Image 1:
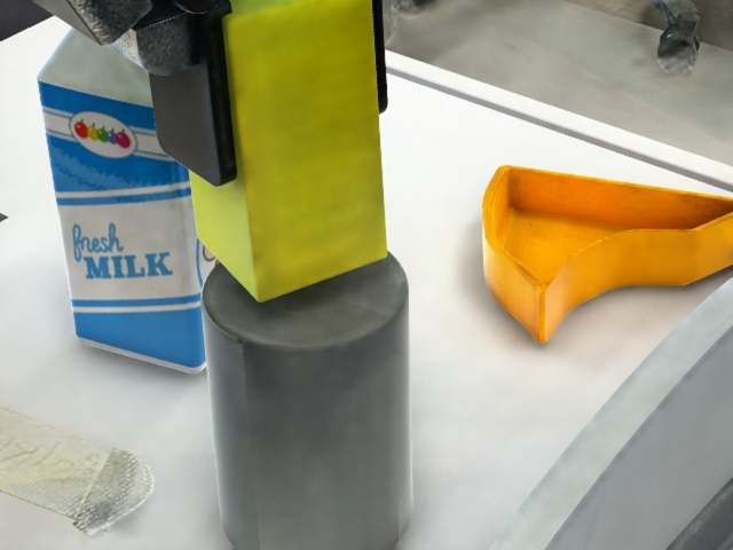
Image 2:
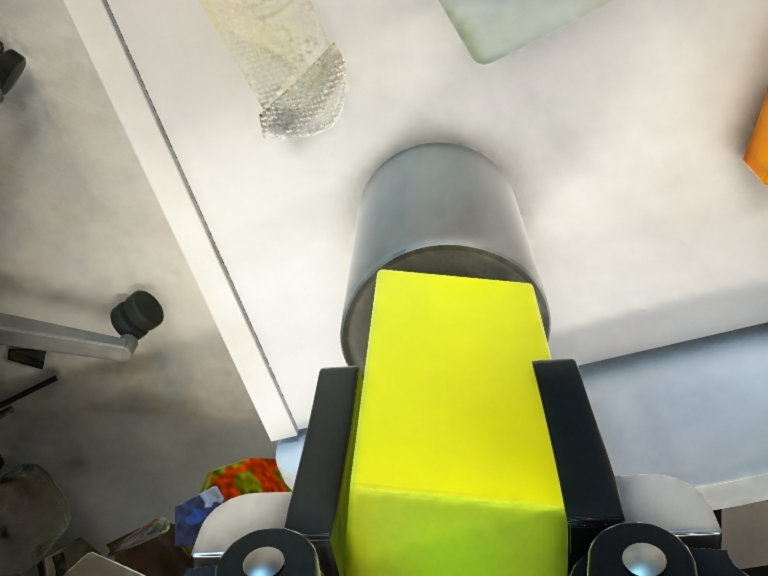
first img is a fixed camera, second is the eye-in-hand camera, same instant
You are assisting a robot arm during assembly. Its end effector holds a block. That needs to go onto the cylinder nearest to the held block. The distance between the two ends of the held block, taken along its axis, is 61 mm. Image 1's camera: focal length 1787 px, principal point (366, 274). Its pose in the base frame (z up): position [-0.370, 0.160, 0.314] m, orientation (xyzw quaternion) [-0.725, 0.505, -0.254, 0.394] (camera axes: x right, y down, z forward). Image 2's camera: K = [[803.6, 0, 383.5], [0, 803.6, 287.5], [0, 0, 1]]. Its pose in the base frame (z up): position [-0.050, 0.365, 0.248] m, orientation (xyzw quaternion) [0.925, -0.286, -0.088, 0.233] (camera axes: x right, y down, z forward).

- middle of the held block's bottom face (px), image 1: (291, 248)
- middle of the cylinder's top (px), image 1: (303, 287)
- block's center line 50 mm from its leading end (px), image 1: (269, 27)
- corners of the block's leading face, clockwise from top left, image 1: (196, 239), (321, 196), (389, 258), (259, 305)
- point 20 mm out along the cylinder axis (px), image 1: (298, 204)
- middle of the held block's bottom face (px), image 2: (446, 340)
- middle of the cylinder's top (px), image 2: (445, 335)
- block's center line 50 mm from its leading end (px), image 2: (453, 522)
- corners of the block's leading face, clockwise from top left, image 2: (377, 267), (533, 281), (510, 408), (366, 394)
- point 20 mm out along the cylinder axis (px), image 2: (449, 393)
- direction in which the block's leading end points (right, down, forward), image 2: [0.05, -0.46, 0.89]
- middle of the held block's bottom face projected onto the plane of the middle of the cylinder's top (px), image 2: (445, 320)
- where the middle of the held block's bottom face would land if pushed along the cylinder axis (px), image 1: (293, 279)
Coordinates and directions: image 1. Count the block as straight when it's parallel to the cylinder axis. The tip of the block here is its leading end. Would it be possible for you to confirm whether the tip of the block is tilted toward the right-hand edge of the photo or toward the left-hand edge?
It is tilted toward the right-hand edge.
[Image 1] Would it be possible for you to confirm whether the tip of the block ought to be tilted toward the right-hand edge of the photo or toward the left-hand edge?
It ought to be tilted toward the left-hand edge.
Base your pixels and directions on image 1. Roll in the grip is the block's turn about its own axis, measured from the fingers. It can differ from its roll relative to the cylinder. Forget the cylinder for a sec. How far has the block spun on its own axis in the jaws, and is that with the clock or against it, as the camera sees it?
10 degrees with the clock
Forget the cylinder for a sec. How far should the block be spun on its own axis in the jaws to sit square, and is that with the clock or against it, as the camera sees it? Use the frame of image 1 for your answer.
10 degrees against the clock
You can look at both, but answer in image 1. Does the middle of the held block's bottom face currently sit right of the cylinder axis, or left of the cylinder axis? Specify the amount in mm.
left, 2 mm
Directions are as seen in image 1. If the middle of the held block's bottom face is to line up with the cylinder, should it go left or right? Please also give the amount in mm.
right, 2 mm
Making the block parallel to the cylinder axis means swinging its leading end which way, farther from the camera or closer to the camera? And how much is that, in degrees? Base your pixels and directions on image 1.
farther, 1°
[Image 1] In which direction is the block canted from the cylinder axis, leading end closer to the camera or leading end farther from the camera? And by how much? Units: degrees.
closer, 1°
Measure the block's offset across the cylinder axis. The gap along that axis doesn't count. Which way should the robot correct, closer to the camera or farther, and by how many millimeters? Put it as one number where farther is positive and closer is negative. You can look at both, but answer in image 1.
-3 mm
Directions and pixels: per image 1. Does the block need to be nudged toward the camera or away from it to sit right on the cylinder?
Toward it
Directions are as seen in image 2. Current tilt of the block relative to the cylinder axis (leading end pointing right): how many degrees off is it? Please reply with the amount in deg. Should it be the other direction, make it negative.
+1
